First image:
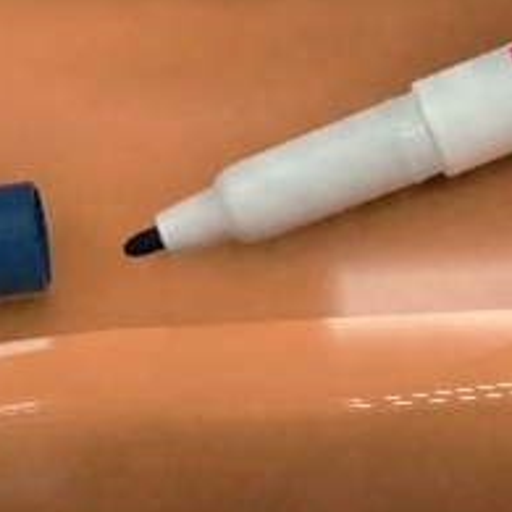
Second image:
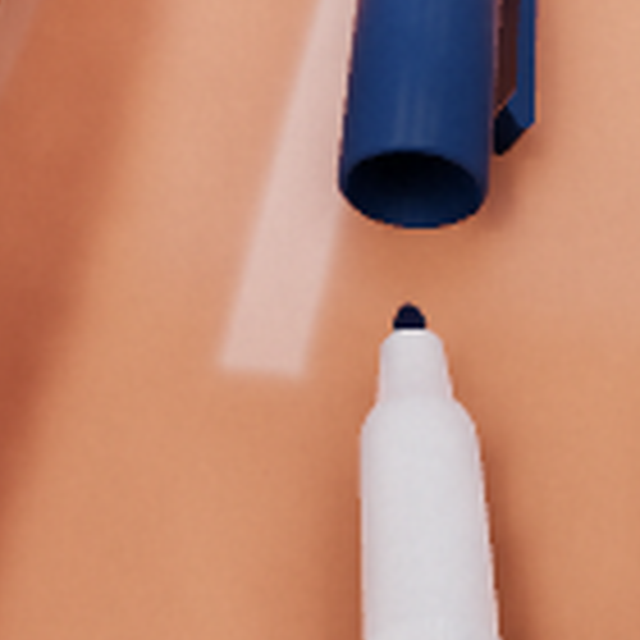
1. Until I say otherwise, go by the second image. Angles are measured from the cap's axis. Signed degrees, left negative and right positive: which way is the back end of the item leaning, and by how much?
+7°
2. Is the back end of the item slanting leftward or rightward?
It slants rightward.
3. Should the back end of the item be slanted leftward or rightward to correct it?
It should be slanted leftward.
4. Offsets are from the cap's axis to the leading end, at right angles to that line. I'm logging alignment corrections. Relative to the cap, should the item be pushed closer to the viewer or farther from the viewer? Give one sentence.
It should be pushed closer to the viewer.
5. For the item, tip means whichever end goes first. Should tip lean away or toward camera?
toward
